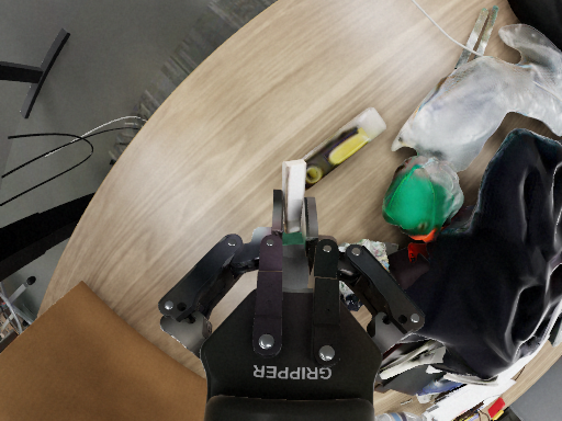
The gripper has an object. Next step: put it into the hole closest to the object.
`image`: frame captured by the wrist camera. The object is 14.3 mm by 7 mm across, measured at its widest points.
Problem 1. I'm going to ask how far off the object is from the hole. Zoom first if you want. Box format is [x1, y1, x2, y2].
[230, 170, 340, 280]
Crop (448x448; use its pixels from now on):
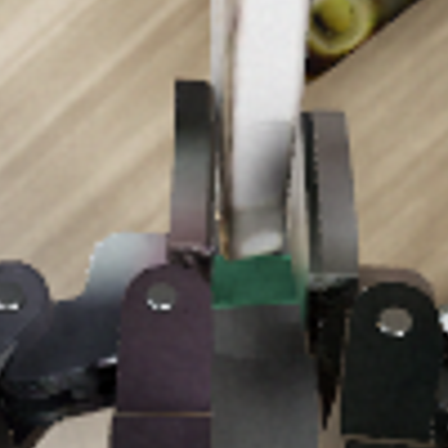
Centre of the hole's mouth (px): [258, 280]
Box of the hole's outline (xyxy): [209, 258, 310, 303]
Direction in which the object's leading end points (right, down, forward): [-0.01, 0.78, 0.63]
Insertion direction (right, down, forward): [0.03, 0.79, 0.61]
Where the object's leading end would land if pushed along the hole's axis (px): [250, 279]
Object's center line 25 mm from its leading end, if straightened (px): [250, 140]
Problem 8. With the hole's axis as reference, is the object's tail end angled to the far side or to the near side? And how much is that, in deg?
Near side, 1°
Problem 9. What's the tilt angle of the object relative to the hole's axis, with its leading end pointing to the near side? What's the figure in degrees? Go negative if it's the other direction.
-1
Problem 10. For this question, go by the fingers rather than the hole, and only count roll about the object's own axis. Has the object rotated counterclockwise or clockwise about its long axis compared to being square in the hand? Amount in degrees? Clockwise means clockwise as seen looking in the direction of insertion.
Counterclockwise, 21°
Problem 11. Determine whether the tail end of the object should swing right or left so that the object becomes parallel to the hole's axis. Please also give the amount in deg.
Left, 2°
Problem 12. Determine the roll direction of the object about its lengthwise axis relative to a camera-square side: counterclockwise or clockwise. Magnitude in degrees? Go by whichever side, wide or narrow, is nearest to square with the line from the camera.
Counterclockwise, 22°
